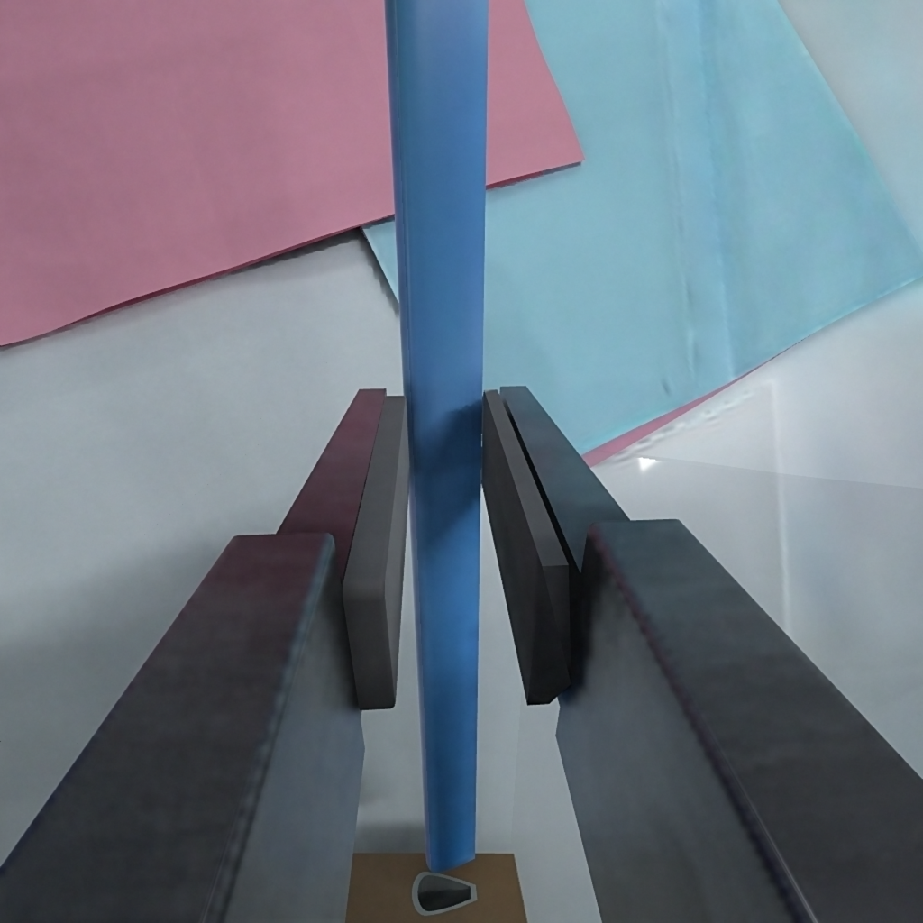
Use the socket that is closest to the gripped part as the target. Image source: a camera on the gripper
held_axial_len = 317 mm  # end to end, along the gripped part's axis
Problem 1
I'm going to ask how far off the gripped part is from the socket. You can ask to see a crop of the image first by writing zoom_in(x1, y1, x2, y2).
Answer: zoom_in(300, 633, 590, 923)
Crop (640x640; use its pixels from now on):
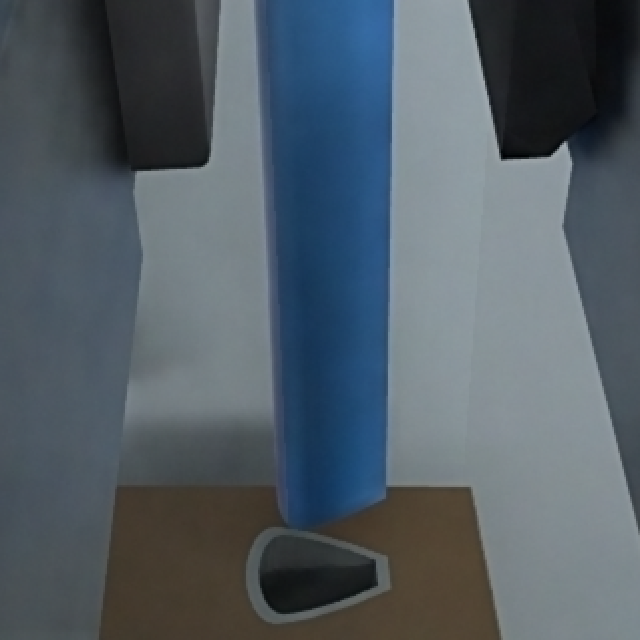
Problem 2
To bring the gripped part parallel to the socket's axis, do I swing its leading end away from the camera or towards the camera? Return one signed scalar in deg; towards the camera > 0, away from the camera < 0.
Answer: +14
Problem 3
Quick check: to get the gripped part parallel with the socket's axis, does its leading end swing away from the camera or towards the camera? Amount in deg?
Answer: Towards, 14°
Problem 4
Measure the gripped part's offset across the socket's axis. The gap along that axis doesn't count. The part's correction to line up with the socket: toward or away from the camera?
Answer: Away
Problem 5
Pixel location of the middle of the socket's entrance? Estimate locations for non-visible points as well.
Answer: x=318, y=572
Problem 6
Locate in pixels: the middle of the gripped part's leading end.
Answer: x=331, y=489
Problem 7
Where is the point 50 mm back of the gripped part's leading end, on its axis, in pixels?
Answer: x=326, y=194
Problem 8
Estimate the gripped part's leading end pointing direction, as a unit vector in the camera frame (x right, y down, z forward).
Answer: [0.00, 0.93, 0.38]
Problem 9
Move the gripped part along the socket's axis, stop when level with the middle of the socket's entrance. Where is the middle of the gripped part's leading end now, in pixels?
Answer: x=317, y=610
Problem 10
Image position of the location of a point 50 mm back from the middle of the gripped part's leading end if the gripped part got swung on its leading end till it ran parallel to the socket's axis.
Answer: x=372, y=113
